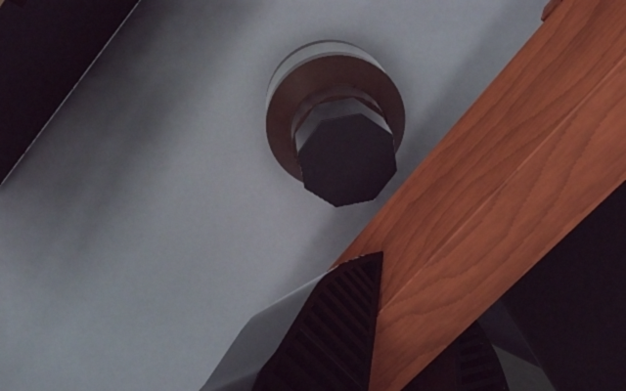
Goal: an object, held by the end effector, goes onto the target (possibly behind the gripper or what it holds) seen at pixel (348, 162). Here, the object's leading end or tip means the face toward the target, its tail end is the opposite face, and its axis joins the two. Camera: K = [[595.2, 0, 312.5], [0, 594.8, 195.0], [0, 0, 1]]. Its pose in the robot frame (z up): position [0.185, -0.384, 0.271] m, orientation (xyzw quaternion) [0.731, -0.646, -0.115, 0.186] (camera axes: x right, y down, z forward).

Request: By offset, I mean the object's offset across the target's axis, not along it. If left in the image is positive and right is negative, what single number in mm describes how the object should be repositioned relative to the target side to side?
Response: -4 mm

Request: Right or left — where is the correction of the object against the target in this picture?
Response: Right

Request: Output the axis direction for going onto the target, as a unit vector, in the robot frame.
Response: [0.00, 0.00, -1.00]

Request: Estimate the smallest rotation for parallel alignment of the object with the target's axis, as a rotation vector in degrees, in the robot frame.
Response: [-5, 8, 0]

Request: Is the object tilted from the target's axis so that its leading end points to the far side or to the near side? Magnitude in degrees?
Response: Near side, 10°

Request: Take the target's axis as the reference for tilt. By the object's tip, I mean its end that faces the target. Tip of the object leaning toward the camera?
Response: Yes

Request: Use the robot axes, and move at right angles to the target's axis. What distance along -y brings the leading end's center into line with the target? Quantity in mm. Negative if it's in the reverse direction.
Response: 1

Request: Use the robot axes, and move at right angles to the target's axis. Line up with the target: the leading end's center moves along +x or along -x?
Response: +x

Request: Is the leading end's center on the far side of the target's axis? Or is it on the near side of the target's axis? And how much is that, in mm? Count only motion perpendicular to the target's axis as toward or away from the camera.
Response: Far side, 6 mm

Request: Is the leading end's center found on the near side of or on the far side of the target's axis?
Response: Far side
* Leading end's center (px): [356, 232]
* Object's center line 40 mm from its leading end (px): [393, 346]
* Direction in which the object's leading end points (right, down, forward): [-0.14, -0.55, 0.82]
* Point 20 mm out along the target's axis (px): [357, 188]
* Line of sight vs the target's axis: 23°
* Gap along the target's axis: 33 mm
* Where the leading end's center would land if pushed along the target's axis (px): [342, 183]
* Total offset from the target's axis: 7 mm
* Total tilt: 10°
